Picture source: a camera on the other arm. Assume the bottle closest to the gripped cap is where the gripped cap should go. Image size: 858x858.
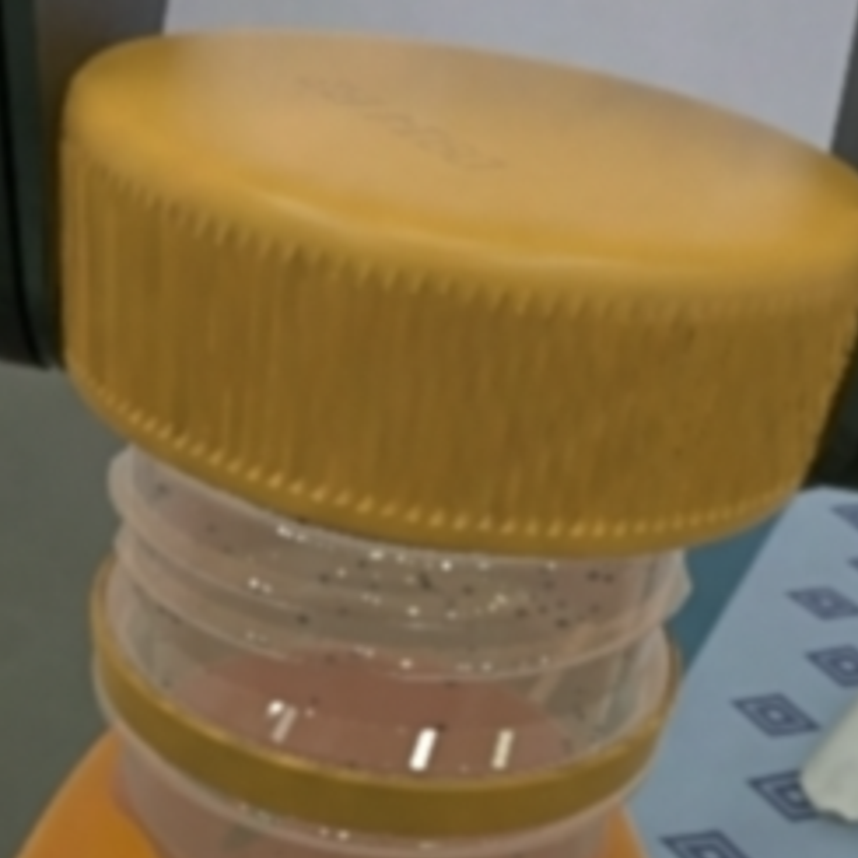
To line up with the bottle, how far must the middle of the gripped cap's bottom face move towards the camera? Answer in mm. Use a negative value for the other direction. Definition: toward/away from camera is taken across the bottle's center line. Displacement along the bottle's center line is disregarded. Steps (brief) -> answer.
Leading end at [440, 382], bottle at [417, 431]
Gap along the axis ≈ 4.6 mm
Pushed straight on, it lands at [427, 467]
Its miss has a component of 33.6 px closer to the camera
Scale that way ≈ 6.57 px/mm
Offset = 33.6 / 6.57 = 5.1 mm
So: -5.1
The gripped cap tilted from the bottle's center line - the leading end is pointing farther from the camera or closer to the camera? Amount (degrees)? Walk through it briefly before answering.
If it were straight, the gripped cap would be seen about 72° from end-on
It's seen about 71° from end-on
Its top leans 72 - 71 = 1° closer to the camera, so its leading end points farther from the camera
So: 1 degree farther
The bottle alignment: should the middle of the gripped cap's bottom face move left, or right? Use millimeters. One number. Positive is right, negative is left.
-0.9
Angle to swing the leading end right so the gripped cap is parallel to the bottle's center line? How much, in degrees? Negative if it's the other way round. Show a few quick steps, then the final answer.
Leading end at [440, 382]
10 mm back along its center line: [476, 167]
If it were straight, that would be at [474, 166]
The difference has a component of 2.0 px right
At about 20.32 px/mm, that's 2.0 / 20.32 = 0.1 mm
Its top leans asin(0.1 / 10) = 1° that way, so its leading end points left
So: 1
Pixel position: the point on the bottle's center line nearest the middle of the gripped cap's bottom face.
[429, 349]
